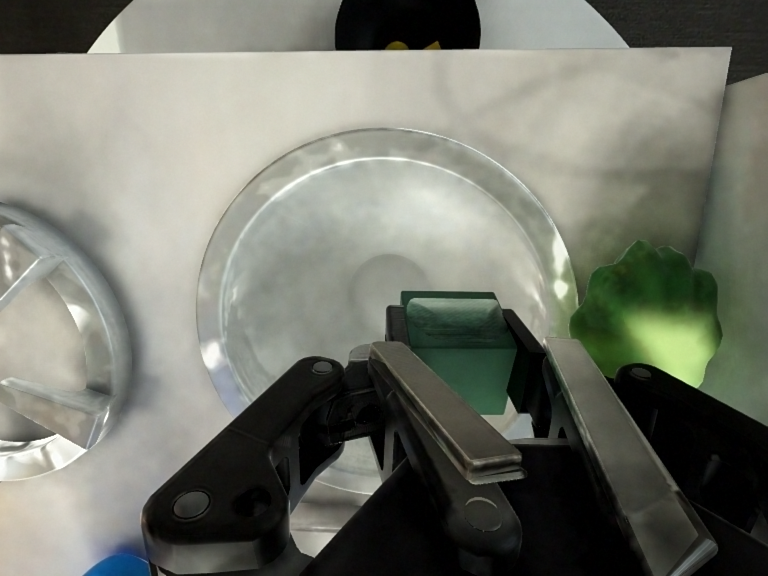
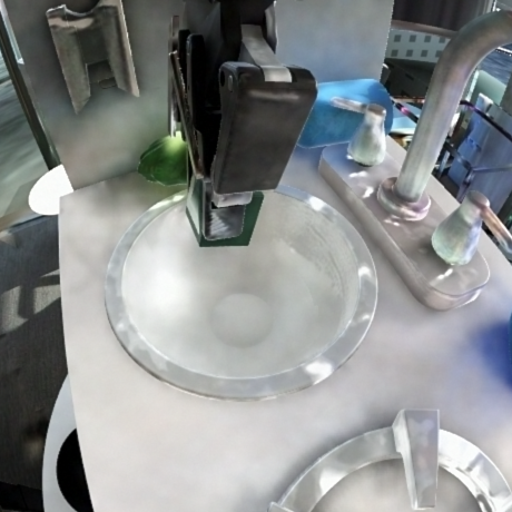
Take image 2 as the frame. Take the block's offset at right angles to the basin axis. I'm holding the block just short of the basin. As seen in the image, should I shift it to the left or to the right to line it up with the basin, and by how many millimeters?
To the right, 13.6 mm

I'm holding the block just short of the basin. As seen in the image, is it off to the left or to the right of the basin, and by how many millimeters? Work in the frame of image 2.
To the left, 13.6 mm

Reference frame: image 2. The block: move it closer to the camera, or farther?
Closer

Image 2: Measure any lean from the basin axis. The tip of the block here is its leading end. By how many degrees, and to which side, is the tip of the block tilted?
15.0° to the left

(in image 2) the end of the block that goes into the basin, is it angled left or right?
left

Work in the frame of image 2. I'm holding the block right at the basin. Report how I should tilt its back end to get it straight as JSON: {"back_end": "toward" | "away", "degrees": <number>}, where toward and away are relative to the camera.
{"back_end": "toward", "degrees": 9.8}
